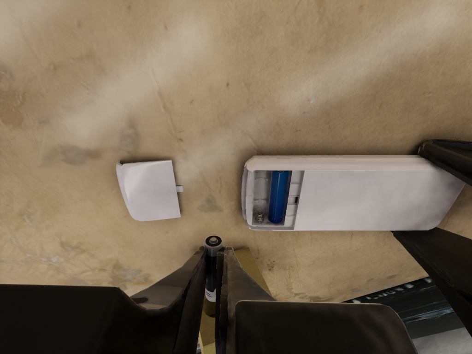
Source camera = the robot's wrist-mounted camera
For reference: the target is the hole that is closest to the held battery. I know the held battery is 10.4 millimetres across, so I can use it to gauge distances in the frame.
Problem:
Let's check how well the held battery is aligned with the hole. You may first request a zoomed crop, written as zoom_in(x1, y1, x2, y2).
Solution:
zoom_in(170, 240, 280, 350)
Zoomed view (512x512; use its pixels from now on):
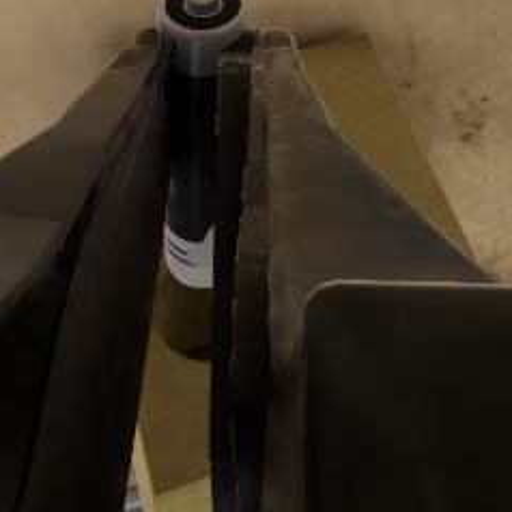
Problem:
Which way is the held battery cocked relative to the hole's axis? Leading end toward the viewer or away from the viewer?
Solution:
Toward
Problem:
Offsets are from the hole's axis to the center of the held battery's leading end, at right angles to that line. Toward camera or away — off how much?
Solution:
2.9 mm toward the camera.
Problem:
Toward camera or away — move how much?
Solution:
2.9 mm away from the camera.
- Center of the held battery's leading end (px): (205, 255)
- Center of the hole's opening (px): (208, 304)
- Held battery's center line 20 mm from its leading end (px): (204, 144)
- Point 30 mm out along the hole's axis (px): (204, 178)
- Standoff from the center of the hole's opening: 17.4 mm
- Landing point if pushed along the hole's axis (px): (207, 324)
